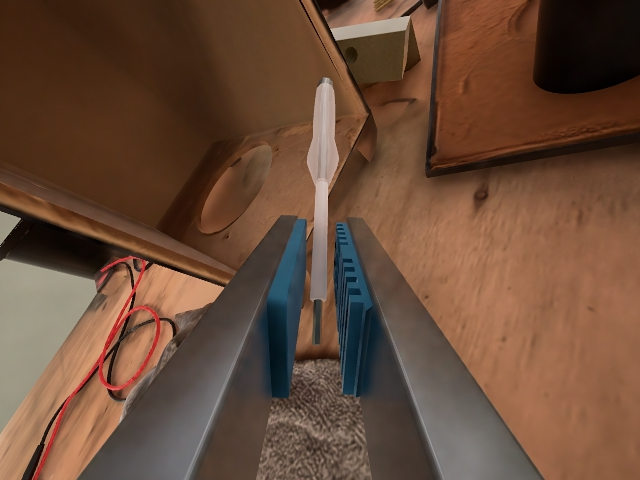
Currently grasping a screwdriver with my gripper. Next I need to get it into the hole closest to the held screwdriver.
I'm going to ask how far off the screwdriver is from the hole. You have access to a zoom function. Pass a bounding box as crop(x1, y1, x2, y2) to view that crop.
crop(270, 0, 410, 140)
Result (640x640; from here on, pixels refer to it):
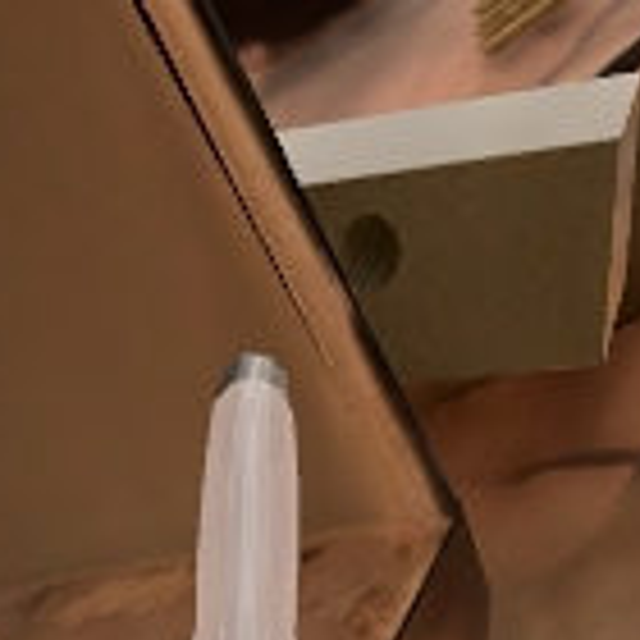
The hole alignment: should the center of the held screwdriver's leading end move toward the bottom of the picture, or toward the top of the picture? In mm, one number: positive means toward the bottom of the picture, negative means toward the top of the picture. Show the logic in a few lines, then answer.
Leading end at [252, 391], hole at [368, 254]
Gap along the axis ≈ 86.8 mm
Pushed straight in, it lands at [397, 190]
Its miss has a component of 66.3 px toward the top of the picture
Scale that way ≈ 7.23 px/mm
Offset = 66.3 / 7.23 = 9.2 mm
=> 9.2
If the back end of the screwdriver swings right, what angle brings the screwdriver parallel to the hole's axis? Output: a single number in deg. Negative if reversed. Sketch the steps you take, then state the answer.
Leading end at [252, 391]
30 mm back along its center line: [248, 531]
If it were straight, that would be at [174, 500]
The difference has a component of 71.1 px right
At about 8.92 px/mm, that's 71.1 / 8.92 = 8.0 mm
Its back end leans asin(8.0 / 30) = 15° that way, so its leading end points left
=> -15
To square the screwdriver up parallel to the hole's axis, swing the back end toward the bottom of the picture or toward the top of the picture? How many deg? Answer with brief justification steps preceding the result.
Leading end at [252, 391]
30 mm back along its center line: [248, 531]
If it were straight, that would be at [174, 500]
The difference has a component of 26.3 px toward the bottom of the picture
At about 9.52 px/mm, that's 26.3 / 9.52 = 2.8 mm
Its back end leans asin(2.8 / 30) = 5° that way, so its leading end points toward the top of the picture
=> 5° up
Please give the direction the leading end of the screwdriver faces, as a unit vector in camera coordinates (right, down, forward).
[0.03, -0.85, 0.53]
